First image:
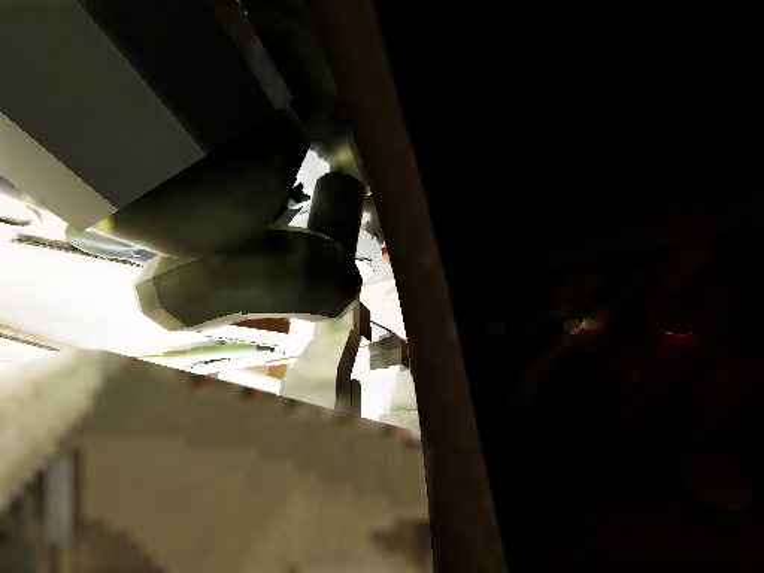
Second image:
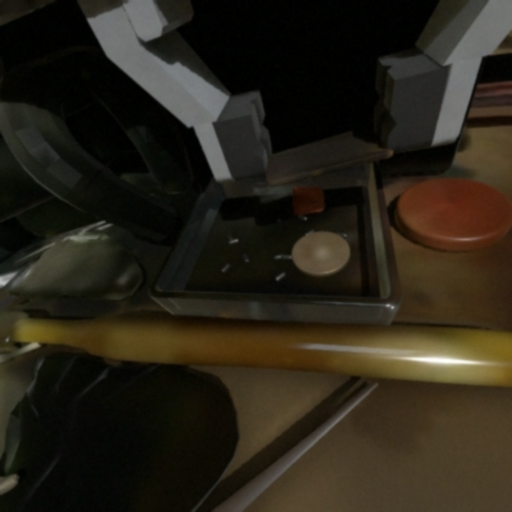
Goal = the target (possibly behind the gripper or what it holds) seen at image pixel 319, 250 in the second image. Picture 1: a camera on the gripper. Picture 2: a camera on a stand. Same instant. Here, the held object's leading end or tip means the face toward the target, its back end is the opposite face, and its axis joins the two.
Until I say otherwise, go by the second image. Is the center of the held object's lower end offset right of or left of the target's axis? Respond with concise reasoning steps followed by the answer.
Leading end at (321, 160), target at (319, 250)
Gap along the axis ≈ 32.0 mm
Pushed straight on, it lands at (327, 242)
Its miss has a component of 8.7 px right
Scale that way ≈ 2.93 px/mm
Offset = 8.7 / 2.93 = 3.0 mm
=> Right

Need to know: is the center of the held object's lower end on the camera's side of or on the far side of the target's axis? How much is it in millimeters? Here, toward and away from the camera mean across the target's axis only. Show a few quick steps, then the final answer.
The second image: leading end at (321, 160), target at (319, 250)
The first image: leading end at (361, 326), target at (353, 271)
Let g be the gap along the axis, d the offset away from the second image's camera, and s the offset to the right in the second image
s ≈ 3.0 mm
In the second image it looks 23.9 mm out along the axis: 0.67 g + 0.74 d - 0.02 s = 23.9
In the first image it looks 25.9 mm out along the axis: 0.8 g - 0.33 d + 0.5 s = 25.9
Solving: g = 31.9 mm, d = 3.5 mm
=> Far side, 3.5 mm

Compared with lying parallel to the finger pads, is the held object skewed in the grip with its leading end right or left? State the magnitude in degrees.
Can't tell exactly from this view: probably between 20 degrees left and 10 degrees right. A closer look or another angle would help.

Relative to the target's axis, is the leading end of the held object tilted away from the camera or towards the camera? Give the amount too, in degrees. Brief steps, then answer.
Leading end at (321, 160)
10 mm back along its center line: (317, 122)
If it were straight, that would be at (318, 123)
The difference has a component of 0.5 px away from the camera
At about 1.77 px/mm, that's 0.5 / 1.77 = 0.3 mm
Its back end leans asin(0.3 / 10) = 2° that way, so its leading end points towards the camera
=> Towards, 2 degrees

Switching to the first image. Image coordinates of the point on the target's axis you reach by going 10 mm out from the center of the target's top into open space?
(353, 287)

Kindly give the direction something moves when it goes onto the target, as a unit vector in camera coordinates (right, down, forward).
[-0.03, -0.83, 0.56]

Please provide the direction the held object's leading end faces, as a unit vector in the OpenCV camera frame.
[-0.06, -0.82, 0.57]

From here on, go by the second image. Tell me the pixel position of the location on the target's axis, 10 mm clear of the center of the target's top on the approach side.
(317, 230)

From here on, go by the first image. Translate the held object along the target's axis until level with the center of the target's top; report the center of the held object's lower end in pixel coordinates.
(362, 272)

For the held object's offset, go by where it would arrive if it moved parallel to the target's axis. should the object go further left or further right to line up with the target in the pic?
further left
